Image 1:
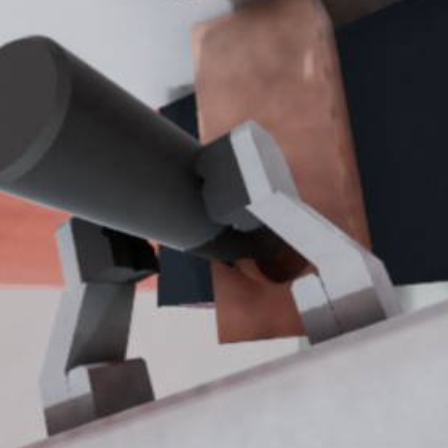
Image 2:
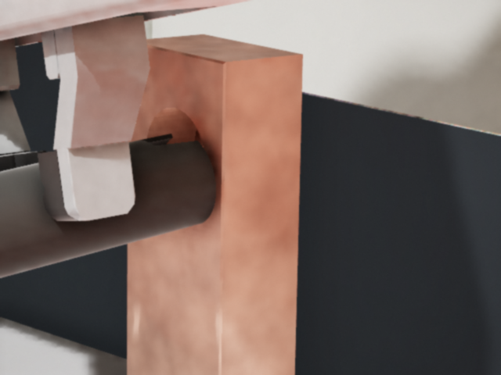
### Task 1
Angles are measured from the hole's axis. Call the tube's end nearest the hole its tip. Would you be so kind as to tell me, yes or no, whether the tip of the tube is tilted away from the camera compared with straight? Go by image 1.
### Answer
No
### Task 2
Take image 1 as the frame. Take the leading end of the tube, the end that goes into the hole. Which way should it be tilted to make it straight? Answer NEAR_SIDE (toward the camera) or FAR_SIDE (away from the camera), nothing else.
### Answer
FAR_SIDE
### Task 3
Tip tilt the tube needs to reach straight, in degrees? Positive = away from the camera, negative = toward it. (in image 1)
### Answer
+3°
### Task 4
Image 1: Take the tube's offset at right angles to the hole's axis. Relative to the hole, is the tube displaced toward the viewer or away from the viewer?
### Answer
Away from the viewer
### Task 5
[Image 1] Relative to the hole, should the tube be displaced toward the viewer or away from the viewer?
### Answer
Toward the viewer
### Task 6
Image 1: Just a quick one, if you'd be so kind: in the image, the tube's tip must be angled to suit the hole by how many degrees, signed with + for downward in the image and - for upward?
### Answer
-3°
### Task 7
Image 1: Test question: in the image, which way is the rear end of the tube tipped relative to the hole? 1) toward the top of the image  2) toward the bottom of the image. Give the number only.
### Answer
1
